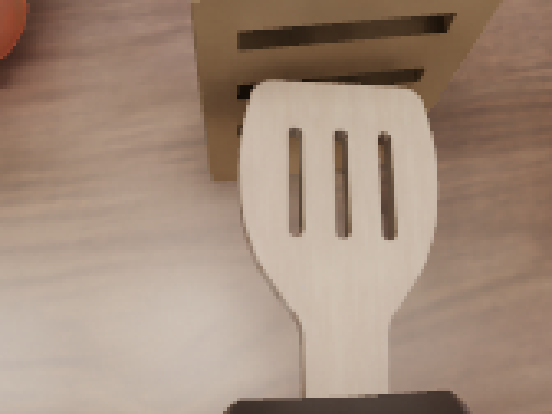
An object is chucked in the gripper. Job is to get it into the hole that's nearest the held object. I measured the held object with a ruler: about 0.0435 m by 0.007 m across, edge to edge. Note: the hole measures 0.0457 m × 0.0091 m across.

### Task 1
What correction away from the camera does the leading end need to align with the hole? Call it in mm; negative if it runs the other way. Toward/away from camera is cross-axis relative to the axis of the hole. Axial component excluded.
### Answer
7
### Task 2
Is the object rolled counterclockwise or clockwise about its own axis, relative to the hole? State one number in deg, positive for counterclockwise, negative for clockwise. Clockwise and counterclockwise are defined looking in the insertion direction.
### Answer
-3
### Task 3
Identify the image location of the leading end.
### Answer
(334, 88)
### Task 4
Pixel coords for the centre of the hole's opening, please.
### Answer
(331, 83)
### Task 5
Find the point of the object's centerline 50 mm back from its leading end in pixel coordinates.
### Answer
(340, 307)
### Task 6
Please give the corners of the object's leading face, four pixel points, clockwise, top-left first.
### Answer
(257, 78), (414, 85), (406, 97), (255, 91)
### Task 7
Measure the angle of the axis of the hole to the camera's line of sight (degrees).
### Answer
68°
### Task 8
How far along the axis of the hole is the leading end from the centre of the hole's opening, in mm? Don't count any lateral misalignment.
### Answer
4 mm
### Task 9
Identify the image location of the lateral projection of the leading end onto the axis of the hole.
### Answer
(334, 99)
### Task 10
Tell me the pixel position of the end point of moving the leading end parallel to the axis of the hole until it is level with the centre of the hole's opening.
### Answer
(332, 72)
